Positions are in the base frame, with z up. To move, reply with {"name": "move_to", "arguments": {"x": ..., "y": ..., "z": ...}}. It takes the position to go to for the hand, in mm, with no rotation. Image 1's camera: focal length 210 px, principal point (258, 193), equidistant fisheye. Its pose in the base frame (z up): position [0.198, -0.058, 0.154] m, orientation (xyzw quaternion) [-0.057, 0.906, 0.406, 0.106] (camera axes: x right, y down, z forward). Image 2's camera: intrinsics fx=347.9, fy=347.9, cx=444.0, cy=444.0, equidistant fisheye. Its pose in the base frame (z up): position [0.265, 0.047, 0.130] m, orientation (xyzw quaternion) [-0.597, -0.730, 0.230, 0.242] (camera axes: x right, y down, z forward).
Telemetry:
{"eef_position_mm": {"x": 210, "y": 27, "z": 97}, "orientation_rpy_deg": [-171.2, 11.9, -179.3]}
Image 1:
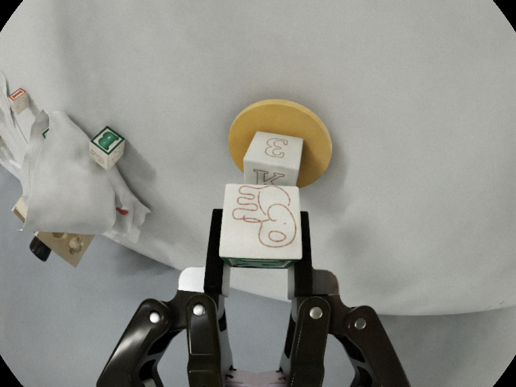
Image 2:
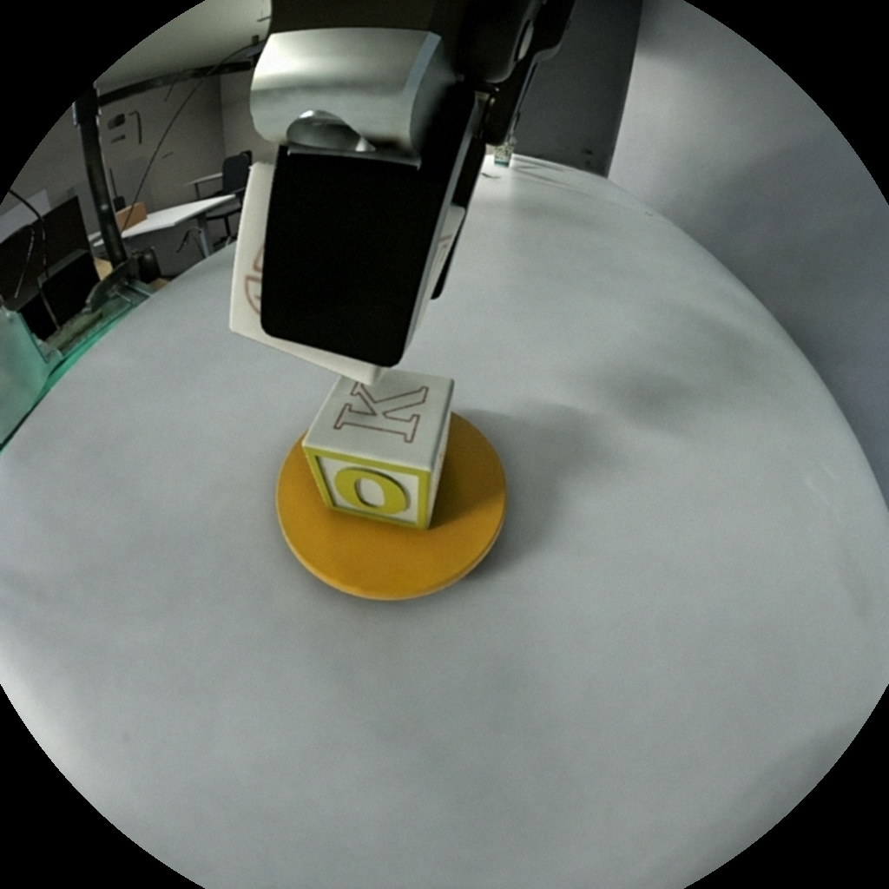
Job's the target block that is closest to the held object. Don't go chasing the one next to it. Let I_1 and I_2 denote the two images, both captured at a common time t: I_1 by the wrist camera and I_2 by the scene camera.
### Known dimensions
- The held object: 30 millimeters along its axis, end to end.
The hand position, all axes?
{"x": 210, "y": 27, "z": 97}
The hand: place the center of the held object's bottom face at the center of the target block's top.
{"name": "move_to", "arguments": {"x": 210, "y": 37, "z": 76}}
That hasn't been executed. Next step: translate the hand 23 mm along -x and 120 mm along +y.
{"name": "move_to", "arguments": {"x": 187, "y": 147, "z": 97}}
